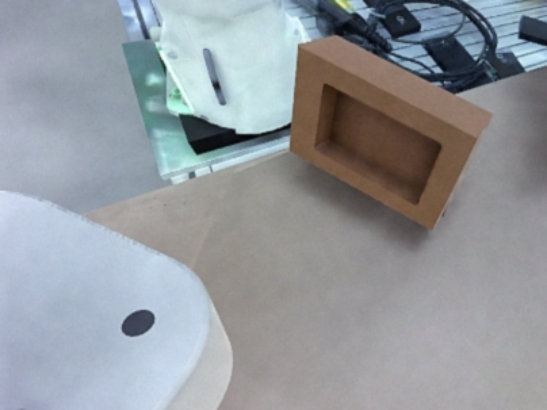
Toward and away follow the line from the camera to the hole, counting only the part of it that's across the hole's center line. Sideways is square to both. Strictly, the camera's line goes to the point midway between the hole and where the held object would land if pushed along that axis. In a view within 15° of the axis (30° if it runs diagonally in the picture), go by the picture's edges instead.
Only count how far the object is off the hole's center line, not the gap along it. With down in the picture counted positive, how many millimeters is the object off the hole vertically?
-15 mm
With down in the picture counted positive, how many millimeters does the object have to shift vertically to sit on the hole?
15 mm
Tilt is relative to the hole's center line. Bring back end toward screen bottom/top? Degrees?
Toward screen top, 11°
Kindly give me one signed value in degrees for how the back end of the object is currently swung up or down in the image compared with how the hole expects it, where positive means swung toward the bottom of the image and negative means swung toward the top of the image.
+11°
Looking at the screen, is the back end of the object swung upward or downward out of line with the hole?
downward
